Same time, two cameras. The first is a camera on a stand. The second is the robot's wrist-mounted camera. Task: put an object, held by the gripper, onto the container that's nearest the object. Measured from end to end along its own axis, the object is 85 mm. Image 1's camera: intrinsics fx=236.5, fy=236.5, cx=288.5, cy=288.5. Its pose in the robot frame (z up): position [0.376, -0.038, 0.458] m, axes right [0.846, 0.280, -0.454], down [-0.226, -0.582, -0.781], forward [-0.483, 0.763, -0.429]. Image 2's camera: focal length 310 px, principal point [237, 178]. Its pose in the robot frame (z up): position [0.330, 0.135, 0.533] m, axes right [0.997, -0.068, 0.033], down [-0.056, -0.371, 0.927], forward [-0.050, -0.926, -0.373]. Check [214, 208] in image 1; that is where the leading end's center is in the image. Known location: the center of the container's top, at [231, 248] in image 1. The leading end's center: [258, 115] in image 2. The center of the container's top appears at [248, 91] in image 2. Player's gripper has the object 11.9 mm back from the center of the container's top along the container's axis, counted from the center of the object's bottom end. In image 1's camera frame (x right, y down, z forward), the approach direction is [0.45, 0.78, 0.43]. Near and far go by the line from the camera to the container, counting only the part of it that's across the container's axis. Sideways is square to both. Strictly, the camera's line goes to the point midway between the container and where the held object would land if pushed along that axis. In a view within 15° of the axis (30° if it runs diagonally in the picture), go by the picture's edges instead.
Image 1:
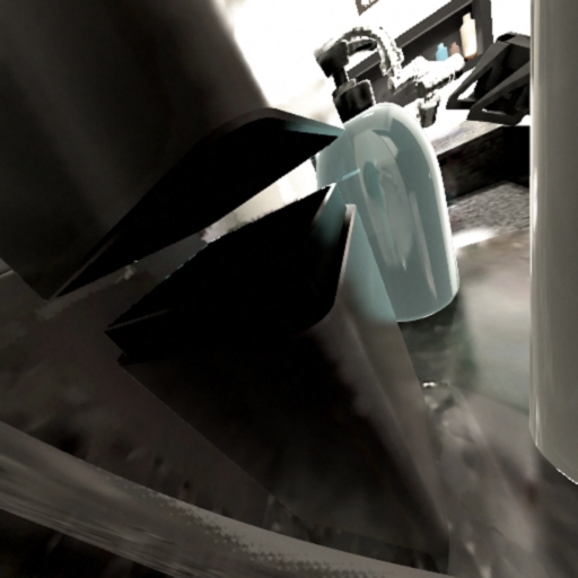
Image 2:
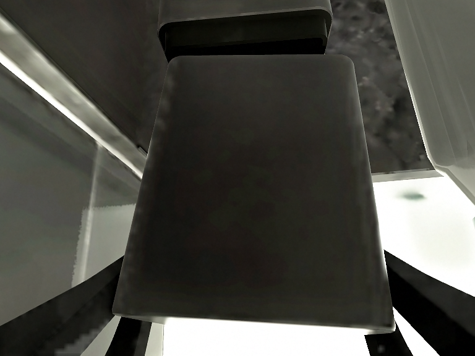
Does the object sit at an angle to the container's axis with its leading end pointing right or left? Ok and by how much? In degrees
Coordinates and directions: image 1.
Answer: 0°
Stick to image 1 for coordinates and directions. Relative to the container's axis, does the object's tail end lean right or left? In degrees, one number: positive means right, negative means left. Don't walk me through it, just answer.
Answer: 0
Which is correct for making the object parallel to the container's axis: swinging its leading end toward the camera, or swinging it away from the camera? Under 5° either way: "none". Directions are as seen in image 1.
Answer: away
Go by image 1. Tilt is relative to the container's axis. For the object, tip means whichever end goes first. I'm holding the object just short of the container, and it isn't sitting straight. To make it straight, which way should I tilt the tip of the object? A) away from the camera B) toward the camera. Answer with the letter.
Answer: A
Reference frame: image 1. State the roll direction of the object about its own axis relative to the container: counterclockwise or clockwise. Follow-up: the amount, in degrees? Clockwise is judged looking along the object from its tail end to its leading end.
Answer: 0°
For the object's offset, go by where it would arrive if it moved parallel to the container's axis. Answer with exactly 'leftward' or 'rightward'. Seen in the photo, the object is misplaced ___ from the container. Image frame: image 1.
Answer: rightward
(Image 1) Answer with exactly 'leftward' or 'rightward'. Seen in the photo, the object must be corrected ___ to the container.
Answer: leftward
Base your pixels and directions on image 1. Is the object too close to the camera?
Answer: Yes.
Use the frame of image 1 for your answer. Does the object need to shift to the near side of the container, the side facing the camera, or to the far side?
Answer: far
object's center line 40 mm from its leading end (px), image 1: [107, 39]
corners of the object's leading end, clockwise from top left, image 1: [36, 309], [244, 105], [348, 132], [209, 226]
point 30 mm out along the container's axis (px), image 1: [163, 145]
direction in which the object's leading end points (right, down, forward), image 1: [0.49, 0.82, 0.30]
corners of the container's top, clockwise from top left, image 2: [162, 45], [329, 32], [306, 123], [195, 130]
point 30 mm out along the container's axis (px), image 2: [251, 150]
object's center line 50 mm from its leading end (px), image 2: [254, 222]
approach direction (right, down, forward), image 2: [-0.03, -0.93, 0.37]
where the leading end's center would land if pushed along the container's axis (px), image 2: [257, 92]
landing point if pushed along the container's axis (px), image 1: [239, 246]
